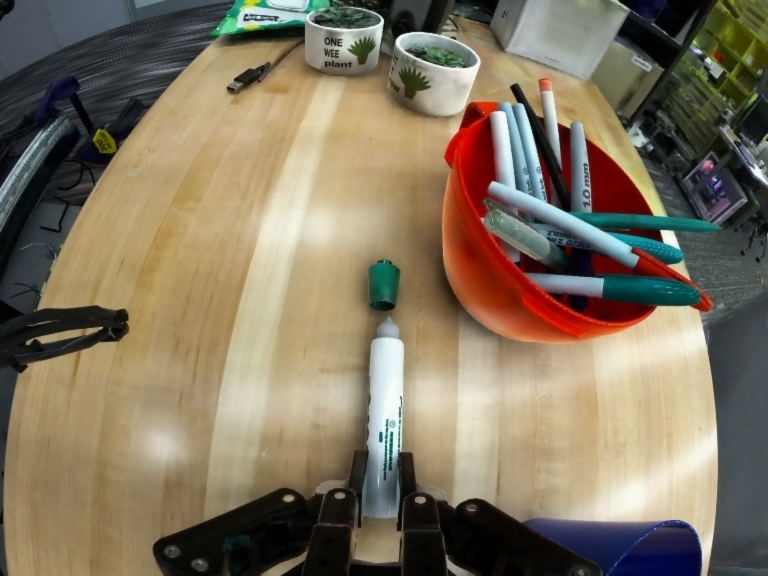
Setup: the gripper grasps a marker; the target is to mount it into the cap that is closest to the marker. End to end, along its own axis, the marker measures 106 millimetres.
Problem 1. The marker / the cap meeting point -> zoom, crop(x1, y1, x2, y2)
crop(340, 280, 450, 390)
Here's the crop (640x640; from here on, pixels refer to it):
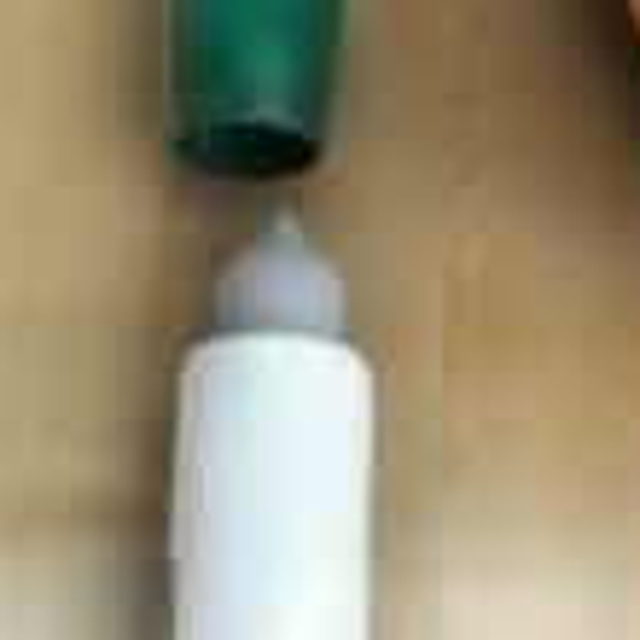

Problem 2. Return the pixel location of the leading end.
(282, 208)

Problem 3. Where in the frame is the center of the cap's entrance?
(247, 151)

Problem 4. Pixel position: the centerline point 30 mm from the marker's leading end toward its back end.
(271, 519)

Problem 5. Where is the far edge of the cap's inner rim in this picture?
(247, 178)

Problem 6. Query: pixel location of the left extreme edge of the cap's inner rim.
(174, 148)

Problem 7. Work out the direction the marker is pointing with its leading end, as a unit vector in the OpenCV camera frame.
[0.04, -0.90, 0.44]

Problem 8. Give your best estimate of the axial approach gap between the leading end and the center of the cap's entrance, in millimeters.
6 mm

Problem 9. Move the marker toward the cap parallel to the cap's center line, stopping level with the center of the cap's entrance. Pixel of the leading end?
(284, 152)

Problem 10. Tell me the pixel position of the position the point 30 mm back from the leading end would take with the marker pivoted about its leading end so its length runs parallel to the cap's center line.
(270, 520)
